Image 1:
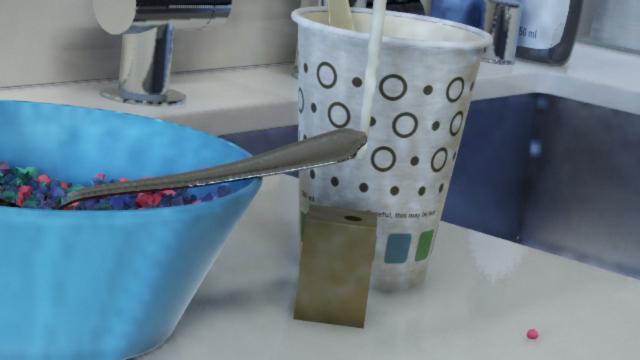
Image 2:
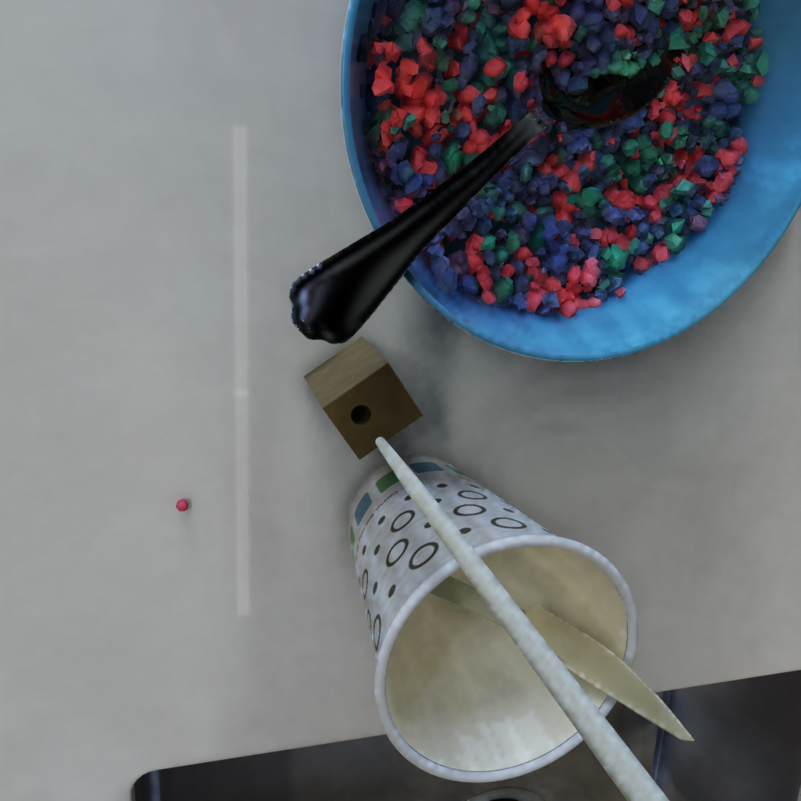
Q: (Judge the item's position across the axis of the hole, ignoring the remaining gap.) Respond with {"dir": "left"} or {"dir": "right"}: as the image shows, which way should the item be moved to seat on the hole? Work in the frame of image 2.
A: {"dir": "left"}

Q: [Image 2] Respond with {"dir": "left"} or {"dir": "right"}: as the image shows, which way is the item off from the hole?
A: {"dir": "right"}

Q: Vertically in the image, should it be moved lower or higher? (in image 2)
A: Higher

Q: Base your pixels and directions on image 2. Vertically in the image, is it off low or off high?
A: Low
